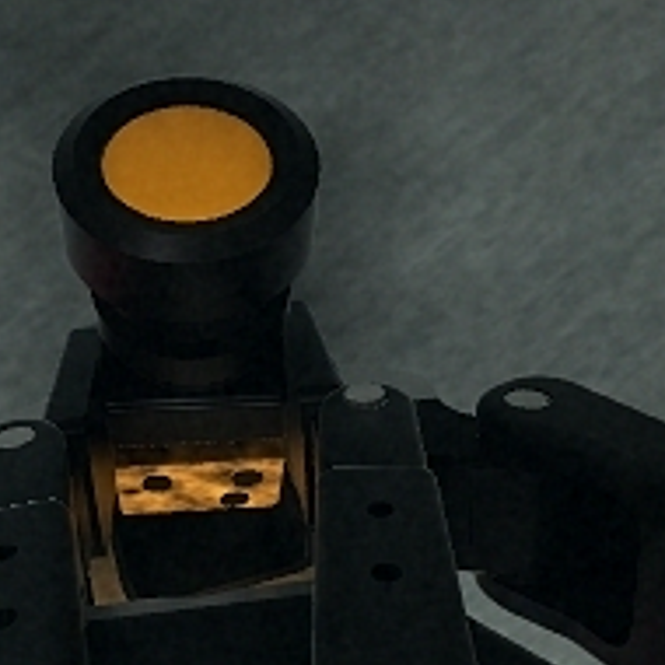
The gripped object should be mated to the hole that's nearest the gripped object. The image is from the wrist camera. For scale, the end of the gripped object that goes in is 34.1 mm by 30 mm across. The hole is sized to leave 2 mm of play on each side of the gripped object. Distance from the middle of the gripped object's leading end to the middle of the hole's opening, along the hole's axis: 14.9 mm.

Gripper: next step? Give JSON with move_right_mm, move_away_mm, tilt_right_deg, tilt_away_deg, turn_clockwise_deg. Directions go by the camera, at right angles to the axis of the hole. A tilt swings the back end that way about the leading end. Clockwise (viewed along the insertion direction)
{"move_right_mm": 0.0, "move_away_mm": -5.2, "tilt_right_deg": -1, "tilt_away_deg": 13, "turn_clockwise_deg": -13}
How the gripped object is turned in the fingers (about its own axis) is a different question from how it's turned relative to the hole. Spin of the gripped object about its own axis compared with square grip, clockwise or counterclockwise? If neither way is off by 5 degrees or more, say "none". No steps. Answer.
none
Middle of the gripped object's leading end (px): (196, 430)
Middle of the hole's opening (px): (201, 501)
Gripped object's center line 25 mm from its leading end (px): (194, 356)
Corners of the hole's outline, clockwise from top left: (97, 450), (254, 413), (318, 558), (136, 609)
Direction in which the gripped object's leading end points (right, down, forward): [-0.04, 0.59, 0.81]
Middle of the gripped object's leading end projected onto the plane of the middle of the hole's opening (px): (200, 480)
